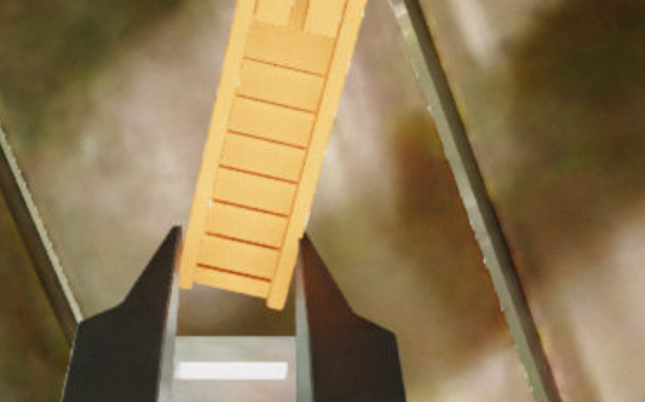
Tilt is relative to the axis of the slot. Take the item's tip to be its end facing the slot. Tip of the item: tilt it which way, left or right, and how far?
15° to the right
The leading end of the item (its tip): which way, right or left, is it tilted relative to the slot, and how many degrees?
Left, 15°
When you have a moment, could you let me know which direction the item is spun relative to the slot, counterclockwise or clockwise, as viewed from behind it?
Counterclockwise
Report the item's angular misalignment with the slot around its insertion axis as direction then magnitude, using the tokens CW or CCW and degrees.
CCW 4
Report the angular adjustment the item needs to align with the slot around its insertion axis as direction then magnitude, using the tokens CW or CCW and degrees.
CW 4
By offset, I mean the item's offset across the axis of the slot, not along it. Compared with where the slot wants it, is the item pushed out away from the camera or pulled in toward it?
Pushed out
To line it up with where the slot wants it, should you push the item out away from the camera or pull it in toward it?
Pull in
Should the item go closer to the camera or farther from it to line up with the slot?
Closer
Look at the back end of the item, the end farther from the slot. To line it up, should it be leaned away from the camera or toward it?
Away
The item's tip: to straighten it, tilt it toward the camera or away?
Toward, by 4°.
